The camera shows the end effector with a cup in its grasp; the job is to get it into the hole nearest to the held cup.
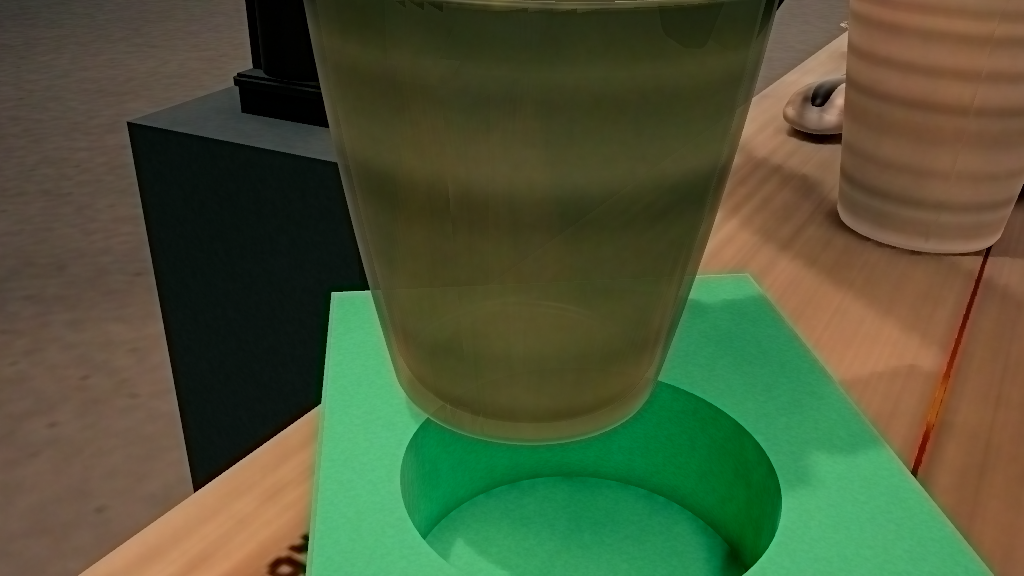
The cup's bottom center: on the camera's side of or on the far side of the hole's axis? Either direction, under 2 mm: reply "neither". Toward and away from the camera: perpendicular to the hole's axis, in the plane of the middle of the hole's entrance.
Far side
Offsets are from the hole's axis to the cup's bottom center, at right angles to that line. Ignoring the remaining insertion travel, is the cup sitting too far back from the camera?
Yes.
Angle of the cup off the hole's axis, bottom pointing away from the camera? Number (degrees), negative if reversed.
0
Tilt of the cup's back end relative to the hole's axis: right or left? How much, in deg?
0°
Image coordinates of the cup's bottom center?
(525, 370)
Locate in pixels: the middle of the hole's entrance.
(588, 468)
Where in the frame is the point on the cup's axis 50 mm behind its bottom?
(533, 142)
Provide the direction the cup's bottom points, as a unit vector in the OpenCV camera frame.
[-0.02, 0.89, 0.46]
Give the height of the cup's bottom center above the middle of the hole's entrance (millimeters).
4.7 mm
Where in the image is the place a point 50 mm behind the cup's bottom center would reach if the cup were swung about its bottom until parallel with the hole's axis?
(532, 141)
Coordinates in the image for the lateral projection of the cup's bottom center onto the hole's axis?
(590, 448)
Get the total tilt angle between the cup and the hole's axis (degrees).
0°
